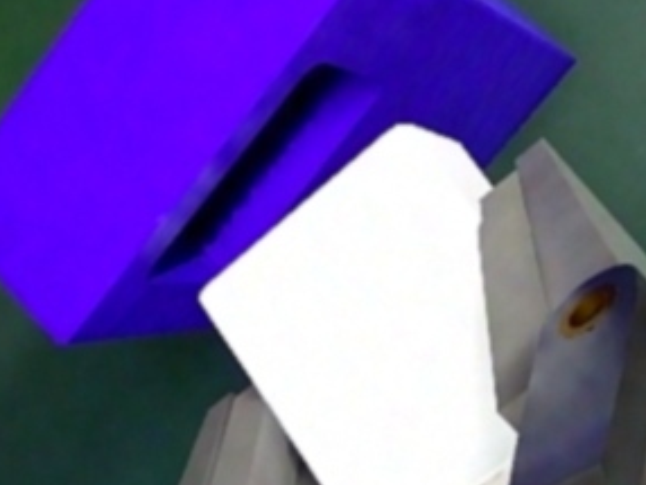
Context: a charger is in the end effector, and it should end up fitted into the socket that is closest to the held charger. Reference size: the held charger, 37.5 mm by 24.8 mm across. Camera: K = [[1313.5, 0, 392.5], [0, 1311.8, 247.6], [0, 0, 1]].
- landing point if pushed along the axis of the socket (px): (285, 172)
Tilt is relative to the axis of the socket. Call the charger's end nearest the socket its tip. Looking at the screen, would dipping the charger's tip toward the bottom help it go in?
Yes
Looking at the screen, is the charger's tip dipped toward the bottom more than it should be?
No
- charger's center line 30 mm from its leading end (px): (455, 394)
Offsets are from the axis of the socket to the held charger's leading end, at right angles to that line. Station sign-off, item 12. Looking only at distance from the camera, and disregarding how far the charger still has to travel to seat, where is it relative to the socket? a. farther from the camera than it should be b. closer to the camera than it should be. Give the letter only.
a
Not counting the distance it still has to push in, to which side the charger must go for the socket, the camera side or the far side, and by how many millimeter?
To the camera side, 2.6 mm.
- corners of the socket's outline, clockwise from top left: (316, 59), (388, 84), (228, 280), (137, 284)
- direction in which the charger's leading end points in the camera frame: [-0.56, -0.79, 0.25]
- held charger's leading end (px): (330, 216)
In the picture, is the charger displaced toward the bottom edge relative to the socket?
No
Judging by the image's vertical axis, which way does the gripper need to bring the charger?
Down
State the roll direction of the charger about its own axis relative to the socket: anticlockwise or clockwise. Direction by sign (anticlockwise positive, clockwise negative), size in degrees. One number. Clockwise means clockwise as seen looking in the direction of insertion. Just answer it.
-1
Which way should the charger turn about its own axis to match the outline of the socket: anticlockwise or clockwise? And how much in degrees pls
anticlockwise, 1 deg
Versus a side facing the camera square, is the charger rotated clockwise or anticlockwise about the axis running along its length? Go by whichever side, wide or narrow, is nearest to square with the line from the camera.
anticlockwise
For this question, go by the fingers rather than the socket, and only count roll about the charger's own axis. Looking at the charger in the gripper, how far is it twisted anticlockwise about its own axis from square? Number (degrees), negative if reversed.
0
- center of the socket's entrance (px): (268, 180)
